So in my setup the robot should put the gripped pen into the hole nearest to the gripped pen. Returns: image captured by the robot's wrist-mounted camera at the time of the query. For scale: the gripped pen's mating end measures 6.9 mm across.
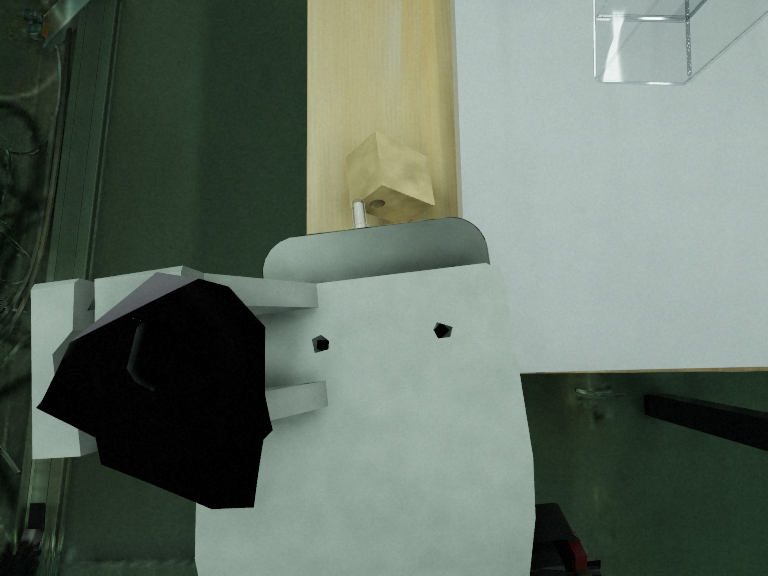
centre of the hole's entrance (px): (377, 203)
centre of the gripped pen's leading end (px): (357, 201)
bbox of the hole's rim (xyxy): [369, 199, 384, 208]
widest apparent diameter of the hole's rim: 16 px
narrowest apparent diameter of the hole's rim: 8 px
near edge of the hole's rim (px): (376, 199)
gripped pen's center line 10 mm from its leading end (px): (359, 217)
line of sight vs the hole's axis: 59°
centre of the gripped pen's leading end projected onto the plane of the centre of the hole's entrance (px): (357, 200)
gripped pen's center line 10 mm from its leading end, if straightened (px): (359, 218)
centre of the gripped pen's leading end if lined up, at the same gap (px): (377, 204)
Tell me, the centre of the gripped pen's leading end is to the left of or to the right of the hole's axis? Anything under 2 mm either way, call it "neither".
left
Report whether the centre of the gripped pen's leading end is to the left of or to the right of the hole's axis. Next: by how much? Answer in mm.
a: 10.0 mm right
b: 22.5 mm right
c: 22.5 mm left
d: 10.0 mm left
d
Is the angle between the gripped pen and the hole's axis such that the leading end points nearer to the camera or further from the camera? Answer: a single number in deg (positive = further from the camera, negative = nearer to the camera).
4
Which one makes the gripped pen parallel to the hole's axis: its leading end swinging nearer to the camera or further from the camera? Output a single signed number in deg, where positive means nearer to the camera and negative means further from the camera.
4
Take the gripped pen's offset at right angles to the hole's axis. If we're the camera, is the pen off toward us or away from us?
toward us
